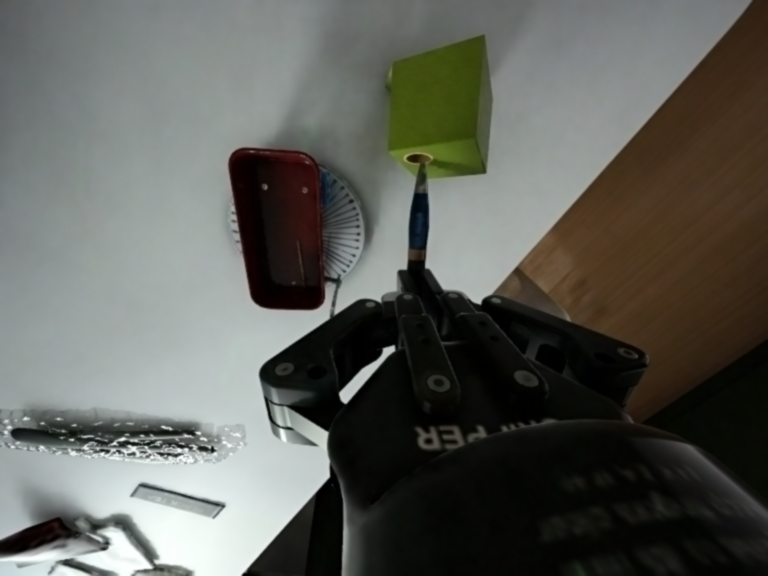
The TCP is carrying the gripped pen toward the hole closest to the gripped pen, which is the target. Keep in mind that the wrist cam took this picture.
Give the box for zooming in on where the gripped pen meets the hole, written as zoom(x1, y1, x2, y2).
zoom(340, 120, 460, 240)
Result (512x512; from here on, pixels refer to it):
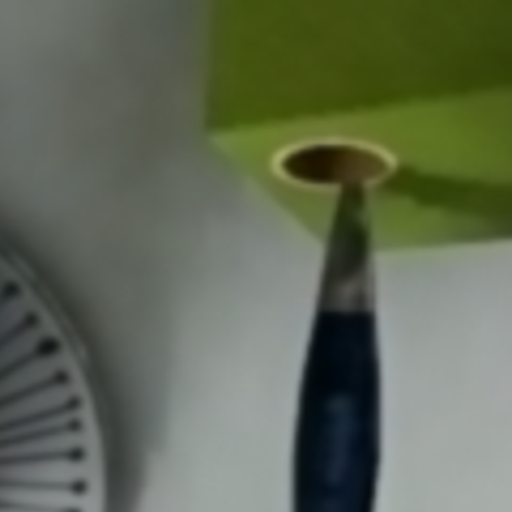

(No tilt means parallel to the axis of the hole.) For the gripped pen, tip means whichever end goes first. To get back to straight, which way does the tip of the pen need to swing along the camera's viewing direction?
Away from the camera

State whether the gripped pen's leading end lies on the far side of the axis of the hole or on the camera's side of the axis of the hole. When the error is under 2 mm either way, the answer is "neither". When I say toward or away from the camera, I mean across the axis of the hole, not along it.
neither
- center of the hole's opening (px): [333, 165]
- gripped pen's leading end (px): [353, 180]
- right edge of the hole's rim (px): [386, 166]
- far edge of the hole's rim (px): [333, 185]
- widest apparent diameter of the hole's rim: 105 px
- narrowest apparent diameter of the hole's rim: 41 px
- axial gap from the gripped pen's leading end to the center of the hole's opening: 2 mm
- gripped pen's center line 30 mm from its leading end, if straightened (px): [337, 431]
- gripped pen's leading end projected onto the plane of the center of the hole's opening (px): [354, 164]
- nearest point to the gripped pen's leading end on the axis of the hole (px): [332, 181]
